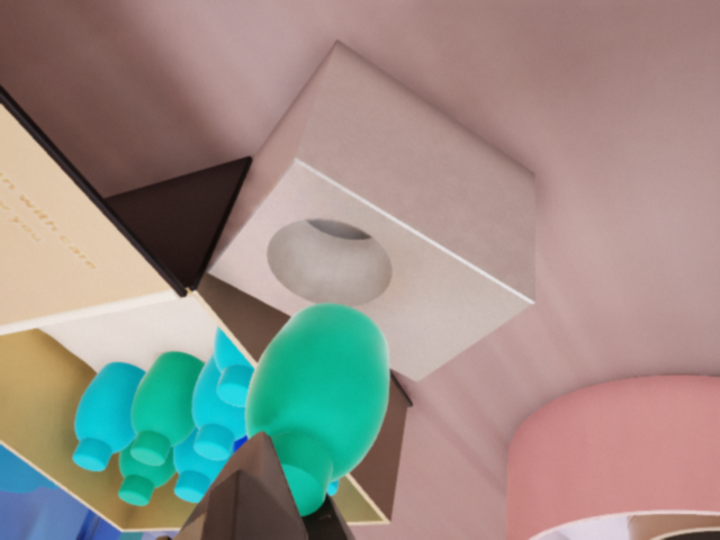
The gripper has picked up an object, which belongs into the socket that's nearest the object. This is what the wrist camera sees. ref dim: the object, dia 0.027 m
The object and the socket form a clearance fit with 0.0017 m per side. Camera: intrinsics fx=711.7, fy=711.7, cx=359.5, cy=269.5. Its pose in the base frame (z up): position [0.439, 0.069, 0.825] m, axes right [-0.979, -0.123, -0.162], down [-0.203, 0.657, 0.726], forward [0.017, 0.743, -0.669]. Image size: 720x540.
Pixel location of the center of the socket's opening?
(329, 265)
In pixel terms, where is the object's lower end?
(336, 344)
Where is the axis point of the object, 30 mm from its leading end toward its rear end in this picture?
(301, 444)
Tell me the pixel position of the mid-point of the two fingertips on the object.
(283, 469)
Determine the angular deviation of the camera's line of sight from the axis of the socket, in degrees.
48°
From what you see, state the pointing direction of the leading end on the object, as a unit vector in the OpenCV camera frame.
[0.18, -0.51, 0.84]
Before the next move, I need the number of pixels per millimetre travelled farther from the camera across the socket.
2.8
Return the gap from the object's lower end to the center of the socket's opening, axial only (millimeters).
23.4 mm
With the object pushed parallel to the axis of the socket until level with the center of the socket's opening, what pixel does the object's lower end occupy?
(354, 266)
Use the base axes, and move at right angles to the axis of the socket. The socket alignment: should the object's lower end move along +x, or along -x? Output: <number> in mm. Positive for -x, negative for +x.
-6.0
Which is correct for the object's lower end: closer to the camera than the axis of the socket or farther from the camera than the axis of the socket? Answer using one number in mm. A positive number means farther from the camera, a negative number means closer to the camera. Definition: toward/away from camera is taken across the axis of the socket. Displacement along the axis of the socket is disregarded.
-2.0
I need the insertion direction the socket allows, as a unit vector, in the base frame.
[0.00, 0.00, -1.00]
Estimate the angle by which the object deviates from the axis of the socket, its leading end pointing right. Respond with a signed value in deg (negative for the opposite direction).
+4
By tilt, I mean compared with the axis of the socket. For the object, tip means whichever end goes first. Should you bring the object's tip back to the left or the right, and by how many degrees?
The left, 4°
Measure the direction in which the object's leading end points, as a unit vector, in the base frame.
[-0.06, 0.26, -0.96]
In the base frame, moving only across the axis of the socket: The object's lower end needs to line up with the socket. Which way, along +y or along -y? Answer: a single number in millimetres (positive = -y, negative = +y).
-1.6
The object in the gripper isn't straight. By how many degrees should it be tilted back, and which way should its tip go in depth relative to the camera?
15°, tip toward the camera
